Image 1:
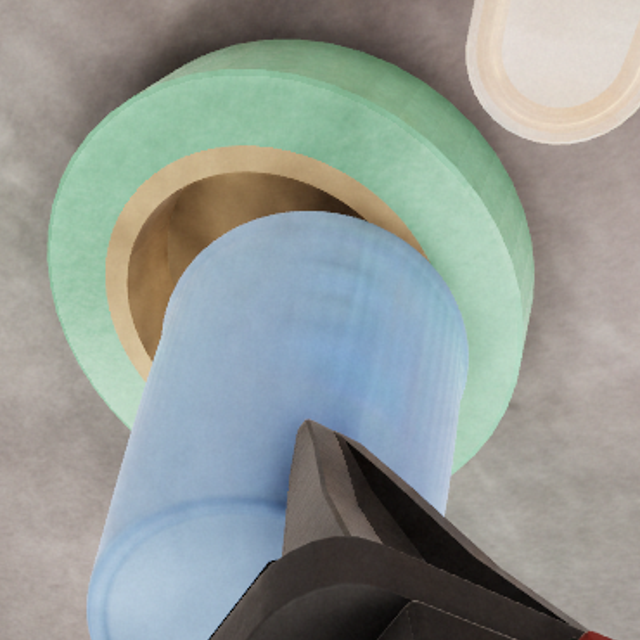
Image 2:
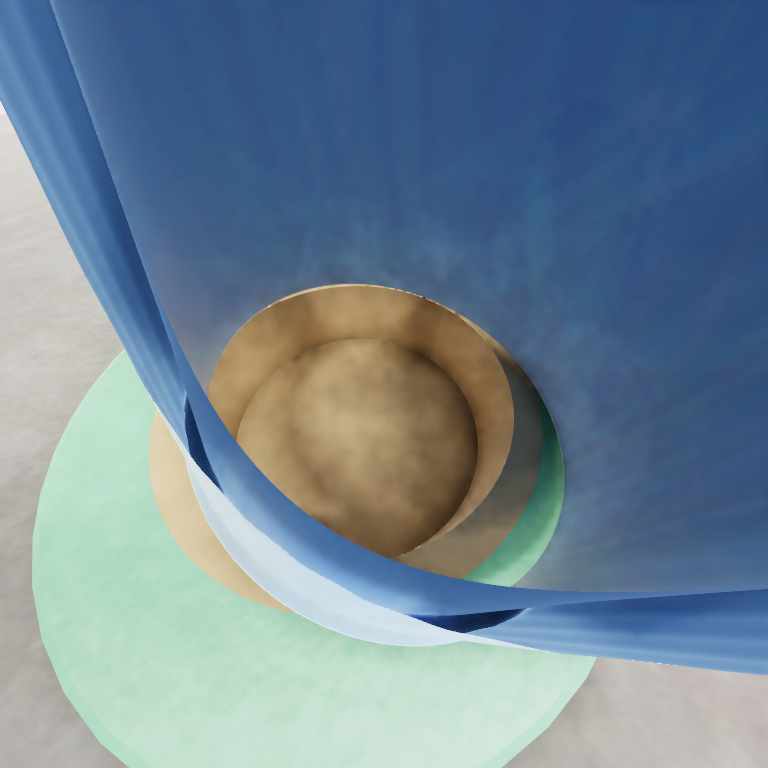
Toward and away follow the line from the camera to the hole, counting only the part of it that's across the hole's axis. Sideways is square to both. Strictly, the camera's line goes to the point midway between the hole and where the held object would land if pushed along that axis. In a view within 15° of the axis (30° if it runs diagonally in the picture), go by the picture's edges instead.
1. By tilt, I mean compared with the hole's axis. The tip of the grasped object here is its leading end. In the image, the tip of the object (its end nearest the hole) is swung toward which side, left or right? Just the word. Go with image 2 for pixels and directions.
left

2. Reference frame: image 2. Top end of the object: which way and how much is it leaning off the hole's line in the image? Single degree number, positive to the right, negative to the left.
13.1°

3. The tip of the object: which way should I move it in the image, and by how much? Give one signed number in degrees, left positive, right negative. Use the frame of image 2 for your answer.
-13.1°

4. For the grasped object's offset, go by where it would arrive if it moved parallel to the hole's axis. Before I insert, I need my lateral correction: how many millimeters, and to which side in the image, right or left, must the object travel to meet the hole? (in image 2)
13.2 mm, left

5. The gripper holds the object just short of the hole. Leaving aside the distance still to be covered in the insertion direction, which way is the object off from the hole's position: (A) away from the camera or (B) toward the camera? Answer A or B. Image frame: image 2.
B
